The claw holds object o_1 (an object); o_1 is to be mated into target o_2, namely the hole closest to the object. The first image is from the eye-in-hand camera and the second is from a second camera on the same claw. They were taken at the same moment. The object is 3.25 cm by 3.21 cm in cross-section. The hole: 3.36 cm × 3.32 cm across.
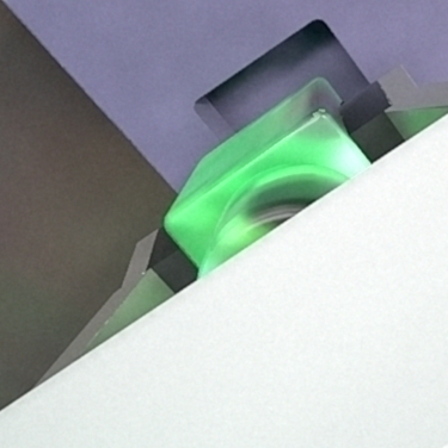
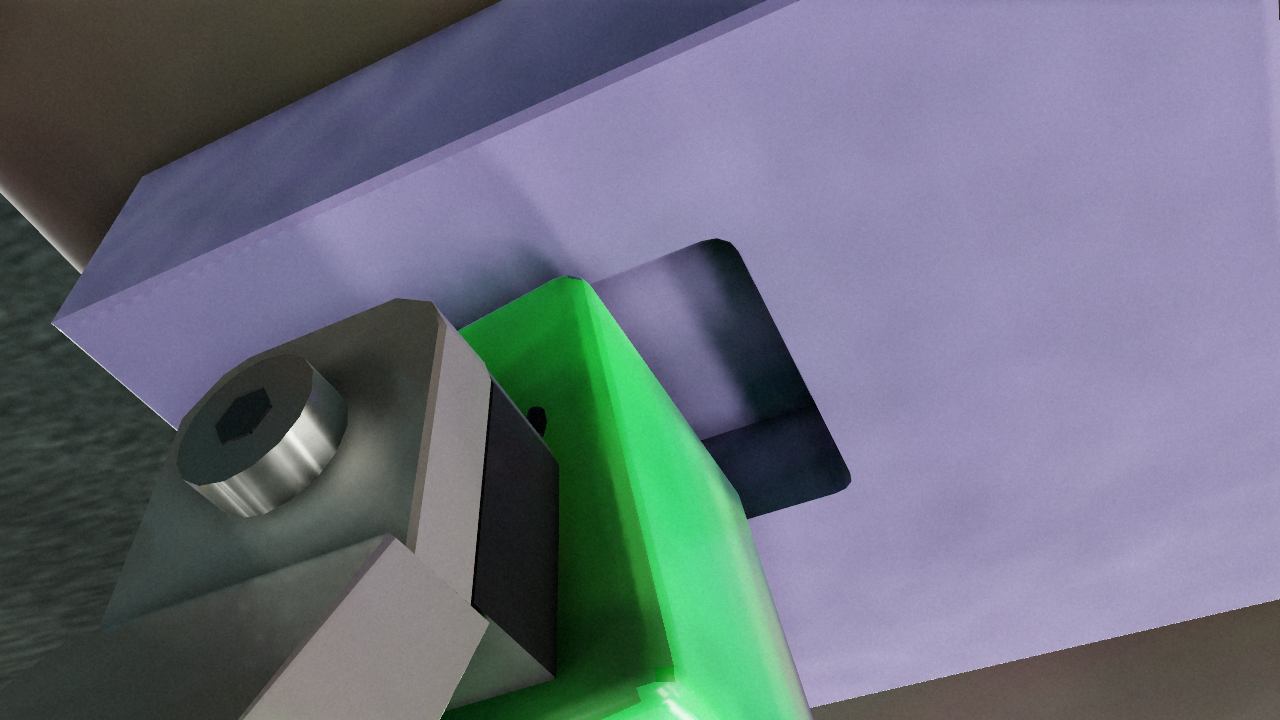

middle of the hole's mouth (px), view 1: (301, 120)
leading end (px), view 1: (304, 177)
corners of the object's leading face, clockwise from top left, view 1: (196, 161), (320, 70), (411, 192), (290, 277)
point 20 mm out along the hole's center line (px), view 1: (305, 161)
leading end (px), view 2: (503, 474)
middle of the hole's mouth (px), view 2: (625, 432)
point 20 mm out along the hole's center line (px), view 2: (624, 626)
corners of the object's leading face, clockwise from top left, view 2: (216, 452), (575, 258), (745, 493), (451, 633)
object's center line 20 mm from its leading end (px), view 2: (527, 681)
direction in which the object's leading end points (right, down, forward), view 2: [-0.18, -0.65, 0.74]
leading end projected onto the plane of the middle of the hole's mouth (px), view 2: (509, 423)
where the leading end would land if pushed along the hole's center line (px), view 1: (303, 164)
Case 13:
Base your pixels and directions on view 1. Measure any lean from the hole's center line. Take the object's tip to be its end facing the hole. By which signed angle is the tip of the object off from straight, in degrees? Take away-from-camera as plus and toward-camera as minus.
+9.9°
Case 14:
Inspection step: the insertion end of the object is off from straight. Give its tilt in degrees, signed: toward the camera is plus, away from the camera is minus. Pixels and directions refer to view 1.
-9.9°
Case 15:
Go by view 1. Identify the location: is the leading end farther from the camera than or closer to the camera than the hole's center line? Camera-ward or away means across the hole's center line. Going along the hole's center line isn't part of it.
farther
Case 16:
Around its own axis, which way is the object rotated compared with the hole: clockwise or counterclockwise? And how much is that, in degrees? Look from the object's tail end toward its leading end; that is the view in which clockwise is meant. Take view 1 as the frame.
counterclockwise, 1.3°
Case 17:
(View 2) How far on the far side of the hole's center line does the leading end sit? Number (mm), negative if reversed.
0
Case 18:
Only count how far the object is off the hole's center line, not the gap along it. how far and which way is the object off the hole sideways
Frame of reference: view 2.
10 mm left
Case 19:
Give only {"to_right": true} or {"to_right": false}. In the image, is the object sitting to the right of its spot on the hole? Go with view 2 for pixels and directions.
{"to_right": false}
